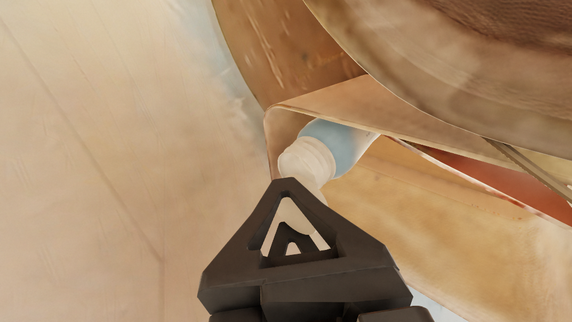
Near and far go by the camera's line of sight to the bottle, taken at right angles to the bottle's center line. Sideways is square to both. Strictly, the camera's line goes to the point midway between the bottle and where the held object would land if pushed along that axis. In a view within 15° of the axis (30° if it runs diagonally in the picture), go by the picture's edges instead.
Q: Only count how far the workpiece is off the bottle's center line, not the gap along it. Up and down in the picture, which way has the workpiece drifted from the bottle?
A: Down
